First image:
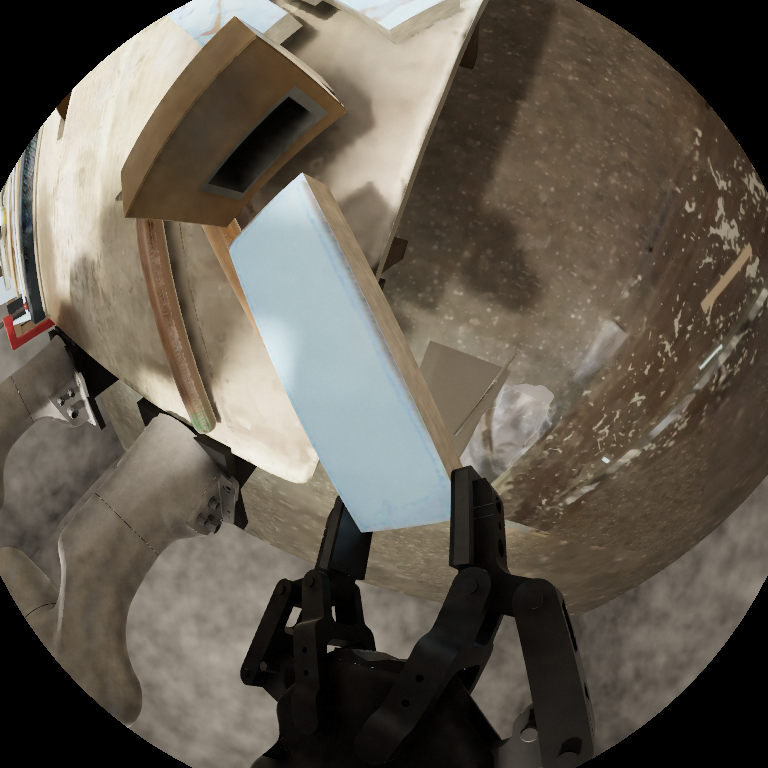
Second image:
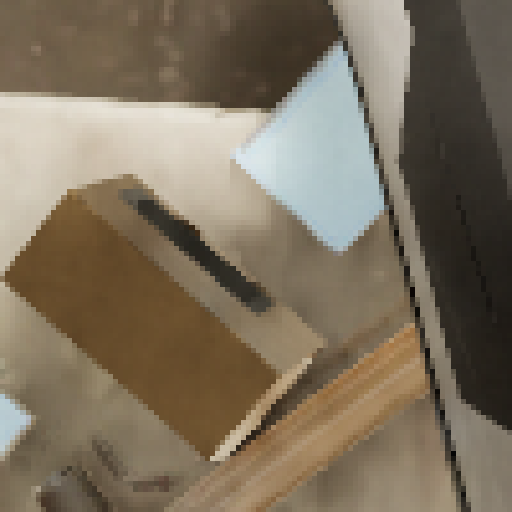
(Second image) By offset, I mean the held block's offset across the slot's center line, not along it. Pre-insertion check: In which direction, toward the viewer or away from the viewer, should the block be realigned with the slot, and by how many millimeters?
Toward the viewer, 5.5 mm
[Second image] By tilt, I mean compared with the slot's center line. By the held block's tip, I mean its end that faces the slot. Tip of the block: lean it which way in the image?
Right
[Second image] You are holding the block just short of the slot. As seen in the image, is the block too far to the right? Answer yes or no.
Yes
